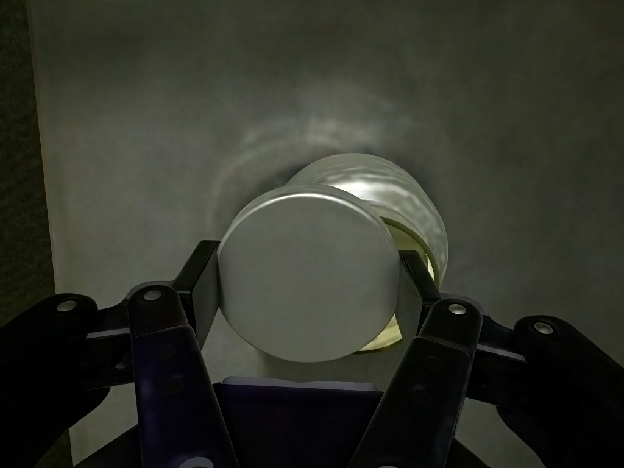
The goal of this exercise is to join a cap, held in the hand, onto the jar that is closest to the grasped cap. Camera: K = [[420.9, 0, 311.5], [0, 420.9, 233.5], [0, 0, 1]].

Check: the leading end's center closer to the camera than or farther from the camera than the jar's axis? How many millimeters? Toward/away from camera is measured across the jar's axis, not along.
11 mm closer

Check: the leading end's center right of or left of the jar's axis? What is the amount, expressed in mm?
18 mm left

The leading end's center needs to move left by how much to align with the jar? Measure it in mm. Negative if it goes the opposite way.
-18

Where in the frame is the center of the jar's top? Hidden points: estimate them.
[359, 290]

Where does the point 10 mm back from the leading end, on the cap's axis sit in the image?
[307, 281]

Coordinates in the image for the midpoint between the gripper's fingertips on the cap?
[308, 260]

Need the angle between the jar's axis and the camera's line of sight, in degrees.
30

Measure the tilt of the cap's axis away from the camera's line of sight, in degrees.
26

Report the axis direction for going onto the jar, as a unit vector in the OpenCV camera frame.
[0.02, -0.37, 0.93]

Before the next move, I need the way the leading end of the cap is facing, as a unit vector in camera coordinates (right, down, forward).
[0.02, -0.36, 0.93]

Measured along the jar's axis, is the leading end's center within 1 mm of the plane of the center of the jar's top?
Yes

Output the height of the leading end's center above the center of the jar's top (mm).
1

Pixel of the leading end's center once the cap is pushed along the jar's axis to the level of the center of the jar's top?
[308, 267]

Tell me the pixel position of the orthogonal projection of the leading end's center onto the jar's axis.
[359, 291]

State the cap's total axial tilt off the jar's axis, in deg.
1
